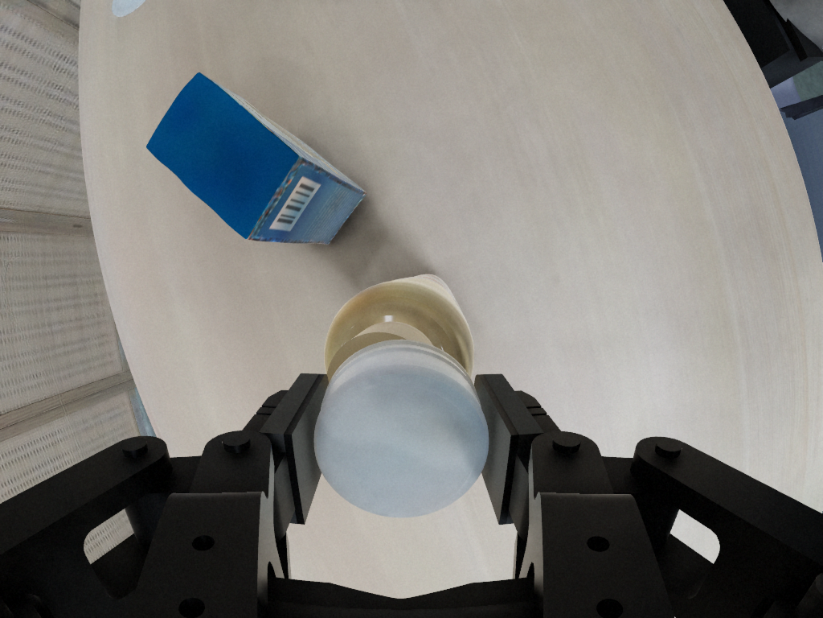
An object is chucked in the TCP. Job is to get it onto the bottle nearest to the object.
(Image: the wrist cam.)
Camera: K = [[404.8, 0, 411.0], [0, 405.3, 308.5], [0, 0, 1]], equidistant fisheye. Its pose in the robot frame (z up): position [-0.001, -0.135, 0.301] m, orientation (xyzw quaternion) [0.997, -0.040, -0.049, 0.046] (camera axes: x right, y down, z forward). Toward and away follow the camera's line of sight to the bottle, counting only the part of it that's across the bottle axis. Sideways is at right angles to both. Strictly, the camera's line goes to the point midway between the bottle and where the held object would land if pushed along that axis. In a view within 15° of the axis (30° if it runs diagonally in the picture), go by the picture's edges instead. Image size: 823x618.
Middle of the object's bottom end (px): (401, 413)
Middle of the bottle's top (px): (380, 388)
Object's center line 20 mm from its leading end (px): (401, 452)
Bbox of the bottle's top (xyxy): [325, 332, 437, 440]
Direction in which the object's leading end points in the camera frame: [-0.03, -0.19, 0.98]
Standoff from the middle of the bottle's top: 18.5 mm
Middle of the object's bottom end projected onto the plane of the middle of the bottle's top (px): (408, 393)
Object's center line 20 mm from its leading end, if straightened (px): (390, 445)
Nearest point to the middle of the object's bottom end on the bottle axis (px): (368, 407)

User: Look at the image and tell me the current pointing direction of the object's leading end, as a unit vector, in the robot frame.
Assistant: [-0.11, 0.10, -0.99]

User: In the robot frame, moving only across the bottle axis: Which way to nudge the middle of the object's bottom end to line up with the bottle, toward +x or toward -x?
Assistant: -x

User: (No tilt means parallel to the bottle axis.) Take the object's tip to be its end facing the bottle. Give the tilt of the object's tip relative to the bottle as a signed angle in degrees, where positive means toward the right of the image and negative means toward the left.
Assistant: -9°

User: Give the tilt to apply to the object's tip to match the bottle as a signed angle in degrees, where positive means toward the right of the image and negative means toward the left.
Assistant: +9°

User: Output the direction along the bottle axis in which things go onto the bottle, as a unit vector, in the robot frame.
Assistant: [0.00, 0.00, -1.00]

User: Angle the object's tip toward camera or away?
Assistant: away

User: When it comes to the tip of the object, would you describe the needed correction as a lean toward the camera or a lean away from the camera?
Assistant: Away

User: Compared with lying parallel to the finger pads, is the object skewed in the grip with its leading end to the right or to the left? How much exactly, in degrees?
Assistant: Left, 1°

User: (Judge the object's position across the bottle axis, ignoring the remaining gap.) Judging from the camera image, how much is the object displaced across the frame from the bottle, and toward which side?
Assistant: 8.4 mm toward the right
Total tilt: 9°
